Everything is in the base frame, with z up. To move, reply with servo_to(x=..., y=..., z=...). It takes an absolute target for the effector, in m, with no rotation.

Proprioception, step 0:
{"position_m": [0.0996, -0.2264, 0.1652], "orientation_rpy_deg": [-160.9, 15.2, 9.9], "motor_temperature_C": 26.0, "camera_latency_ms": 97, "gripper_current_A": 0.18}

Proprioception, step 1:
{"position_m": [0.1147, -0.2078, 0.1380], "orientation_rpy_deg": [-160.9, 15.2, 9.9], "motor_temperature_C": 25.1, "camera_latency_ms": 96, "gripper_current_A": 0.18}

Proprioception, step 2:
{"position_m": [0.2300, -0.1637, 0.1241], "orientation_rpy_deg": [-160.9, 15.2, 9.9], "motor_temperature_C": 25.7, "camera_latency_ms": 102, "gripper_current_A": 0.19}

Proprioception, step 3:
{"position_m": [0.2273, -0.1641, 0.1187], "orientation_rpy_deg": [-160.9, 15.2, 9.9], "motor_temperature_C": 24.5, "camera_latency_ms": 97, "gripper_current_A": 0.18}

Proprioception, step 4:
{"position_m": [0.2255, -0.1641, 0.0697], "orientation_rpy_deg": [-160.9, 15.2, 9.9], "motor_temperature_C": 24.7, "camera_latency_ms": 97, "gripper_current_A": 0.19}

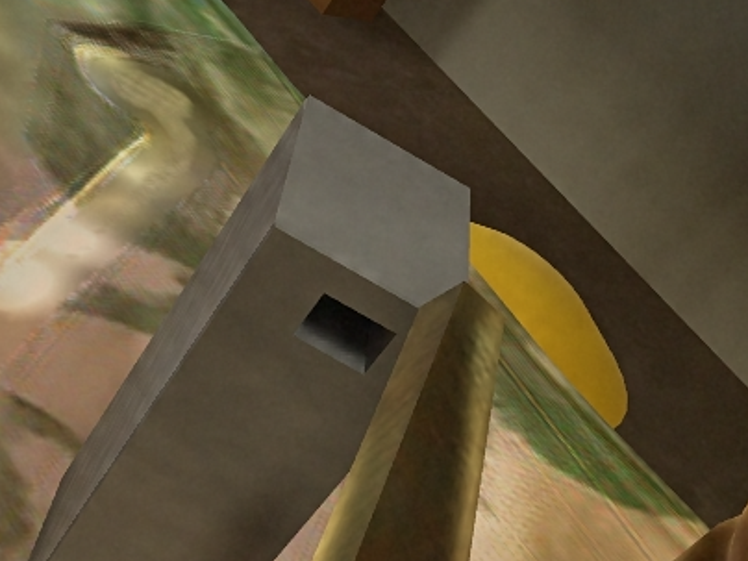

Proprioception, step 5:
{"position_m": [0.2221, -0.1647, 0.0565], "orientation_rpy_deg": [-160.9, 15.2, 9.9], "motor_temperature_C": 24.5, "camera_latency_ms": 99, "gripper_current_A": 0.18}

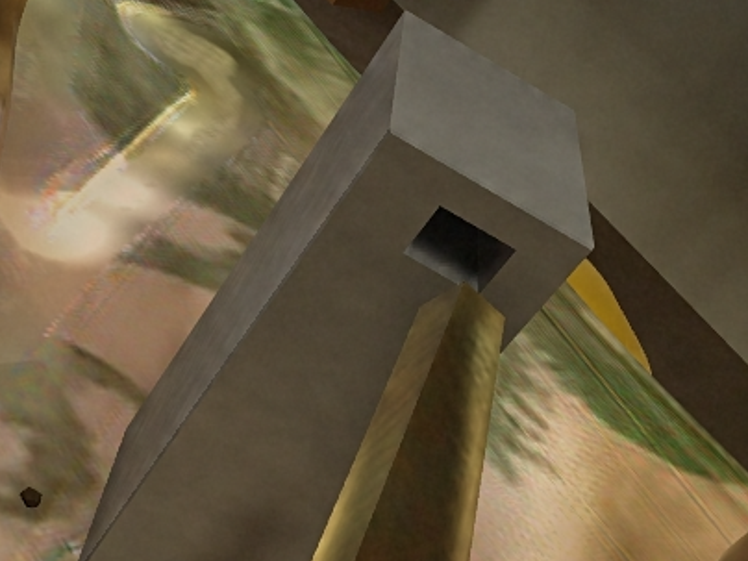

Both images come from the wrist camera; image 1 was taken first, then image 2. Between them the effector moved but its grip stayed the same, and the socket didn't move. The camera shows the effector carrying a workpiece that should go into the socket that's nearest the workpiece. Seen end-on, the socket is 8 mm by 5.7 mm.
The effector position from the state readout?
[0.2221, -0.1647, 0.0565]
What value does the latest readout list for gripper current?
0.18 A
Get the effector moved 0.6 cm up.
servo_to(x=0.2221, y=-0.1647, z=0.0625)
